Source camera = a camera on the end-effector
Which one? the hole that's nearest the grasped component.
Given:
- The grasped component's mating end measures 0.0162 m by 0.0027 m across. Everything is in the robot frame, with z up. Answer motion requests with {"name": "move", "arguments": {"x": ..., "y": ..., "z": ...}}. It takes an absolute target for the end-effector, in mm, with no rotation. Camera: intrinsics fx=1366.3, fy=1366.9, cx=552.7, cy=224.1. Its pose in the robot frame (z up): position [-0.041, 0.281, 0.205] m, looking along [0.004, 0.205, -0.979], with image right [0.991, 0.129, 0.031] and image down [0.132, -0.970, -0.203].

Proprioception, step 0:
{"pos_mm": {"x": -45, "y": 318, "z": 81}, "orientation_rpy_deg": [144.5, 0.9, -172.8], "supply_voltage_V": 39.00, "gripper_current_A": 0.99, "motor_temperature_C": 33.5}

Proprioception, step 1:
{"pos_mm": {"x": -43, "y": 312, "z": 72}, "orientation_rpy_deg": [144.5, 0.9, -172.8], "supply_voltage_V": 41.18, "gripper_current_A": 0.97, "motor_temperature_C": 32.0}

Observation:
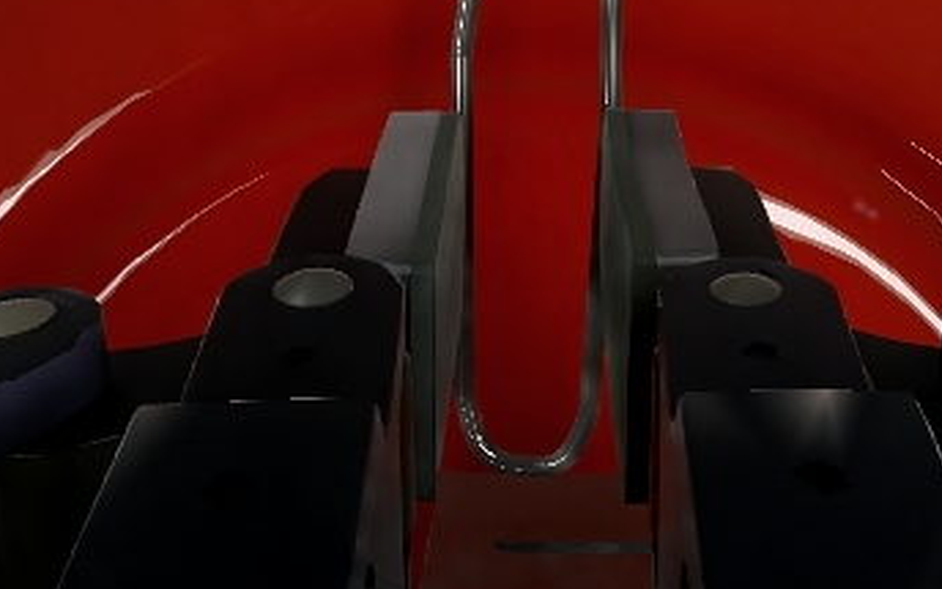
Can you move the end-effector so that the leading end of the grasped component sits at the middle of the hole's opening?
{"name": "move", "arguments": {"x": -37, "y": 305, "z": 78}}
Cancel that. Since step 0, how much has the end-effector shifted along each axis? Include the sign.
{"x": 2, "y": -6, "z": -9}
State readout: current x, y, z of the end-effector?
{"x": -43, "y": 312, "z": 72}
